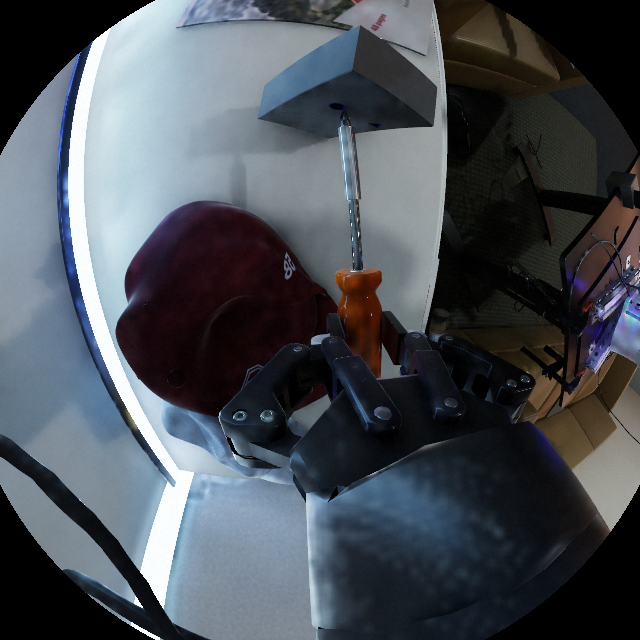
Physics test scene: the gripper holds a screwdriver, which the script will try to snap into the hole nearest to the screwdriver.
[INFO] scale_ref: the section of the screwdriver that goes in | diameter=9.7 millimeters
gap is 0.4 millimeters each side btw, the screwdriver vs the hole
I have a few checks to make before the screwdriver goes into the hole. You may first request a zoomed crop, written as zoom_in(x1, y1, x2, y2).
zoom_in(290, 70, 390, 170)
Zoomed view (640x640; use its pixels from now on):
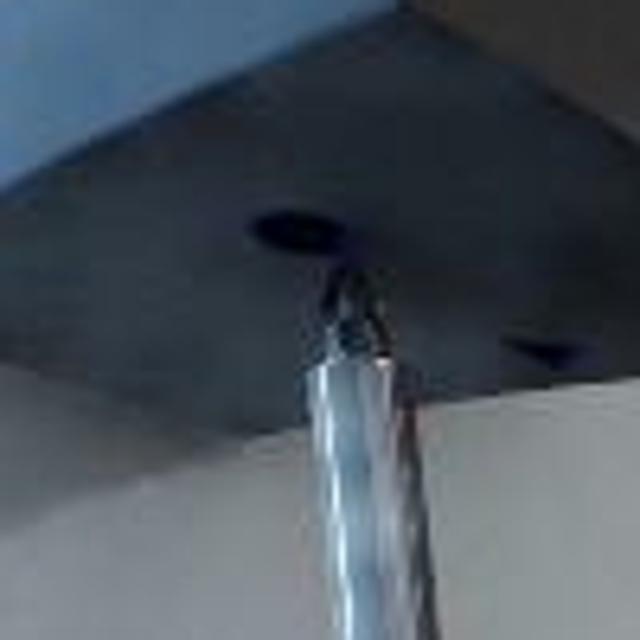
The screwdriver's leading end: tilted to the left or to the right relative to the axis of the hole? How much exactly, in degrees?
14° left
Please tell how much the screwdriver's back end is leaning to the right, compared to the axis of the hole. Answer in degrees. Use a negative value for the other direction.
14
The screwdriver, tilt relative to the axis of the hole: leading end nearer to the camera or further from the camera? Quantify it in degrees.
3° further
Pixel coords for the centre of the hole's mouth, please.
(306, 234)
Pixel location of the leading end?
(346, 263)
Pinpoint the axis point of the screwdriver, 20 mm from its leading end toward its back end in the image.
(367, 439)
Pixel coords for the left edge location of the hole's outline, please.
(253, 227)
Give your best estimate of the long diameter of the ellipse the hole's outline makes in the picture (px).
107
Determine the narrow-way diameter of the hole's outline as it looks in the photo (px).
39
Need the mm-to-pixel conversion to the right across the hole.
10.3
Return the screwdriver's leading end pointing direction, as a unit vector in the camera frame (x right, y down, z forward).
[-0.09, -0.92, -0.37]
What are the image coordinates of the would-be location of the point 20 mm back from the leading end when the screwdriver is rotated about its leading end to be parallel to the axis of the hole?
(316, 439)
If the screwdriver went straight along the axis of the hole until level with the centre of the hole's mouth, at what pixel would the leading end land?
(351, 232)
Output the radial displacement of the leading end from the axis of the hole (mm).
5.0
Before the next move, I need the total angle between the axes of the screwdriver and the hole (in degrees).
14
